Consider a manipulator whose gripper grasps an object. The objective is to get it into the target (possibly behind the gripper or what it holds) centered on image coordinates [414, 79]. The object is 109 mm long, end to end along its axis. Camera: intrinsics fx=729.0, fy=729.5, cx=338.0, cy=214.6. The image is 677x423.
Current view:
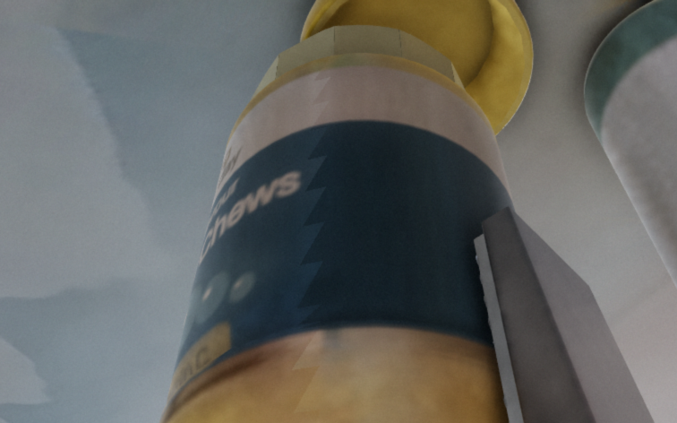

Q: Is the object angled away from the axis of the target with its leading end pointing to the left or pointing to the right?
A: Right
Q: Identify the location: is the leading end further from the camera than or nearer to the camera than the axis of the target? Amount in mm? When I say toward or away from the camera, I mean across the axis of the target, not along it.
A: Further, 1 mm
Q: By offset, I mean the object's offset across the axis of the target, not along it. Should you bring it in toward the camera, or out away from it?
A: In toward the camera
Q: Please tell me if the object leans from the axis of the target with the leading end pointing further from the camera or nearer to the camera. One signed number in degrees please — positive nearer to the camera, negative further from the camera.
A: -1
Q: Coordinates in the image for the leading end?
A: x=359, y=123
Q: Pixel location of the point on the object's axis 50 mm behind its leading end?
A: x=363, y=268
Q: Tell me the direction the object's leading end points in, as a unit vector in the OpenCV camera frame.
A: [0.01, -0.66, 0.75]
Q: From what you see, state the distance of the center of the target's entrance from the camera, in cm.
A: 19.1 cm
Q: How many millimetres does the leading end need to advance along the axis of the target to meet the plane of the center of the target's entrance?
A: 13 mm
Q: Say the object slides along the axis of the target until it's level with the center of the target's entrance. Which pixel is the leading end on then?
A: x=356, y=94
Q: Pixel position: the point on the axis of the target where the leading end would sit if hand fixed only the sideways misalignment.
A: x=421, y=107
